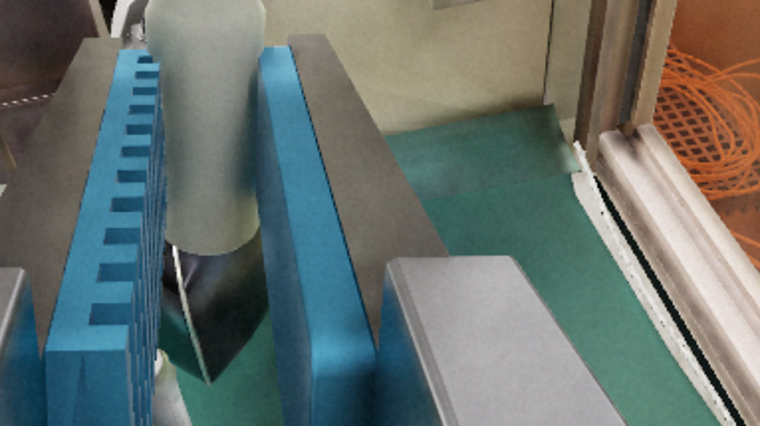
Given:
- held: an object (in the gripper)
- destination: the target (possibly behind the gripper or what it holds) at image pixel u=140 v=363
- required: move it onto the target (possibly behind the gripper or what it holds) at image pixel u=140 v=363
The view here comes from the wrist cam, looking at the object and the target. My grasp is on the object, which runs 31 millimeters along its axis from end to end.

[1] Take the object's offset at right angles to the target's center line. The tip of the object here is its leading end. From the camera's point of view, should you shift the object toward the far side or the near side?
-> The far side
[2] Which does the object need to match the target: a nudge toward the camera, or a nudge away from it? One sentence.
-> It needs a nudge away from the camera.
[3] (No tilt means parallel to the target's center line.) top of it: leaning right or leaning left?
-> right
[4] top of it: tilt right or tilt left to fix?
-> left
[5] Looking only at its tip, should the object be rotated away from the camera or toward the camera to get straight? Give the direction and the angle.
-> Away from the camera, 2°
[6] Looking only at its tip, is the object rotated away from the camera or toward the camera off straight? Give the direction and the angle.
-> Toward the camera, 2°
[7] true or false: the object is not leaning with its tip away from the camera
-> true
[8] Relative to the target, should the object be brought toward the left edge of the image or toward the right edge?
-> It should be brought toward the left edge.
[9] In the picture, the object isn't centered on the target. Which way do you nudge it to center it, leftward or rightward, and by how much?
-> Leftward, 13 mm
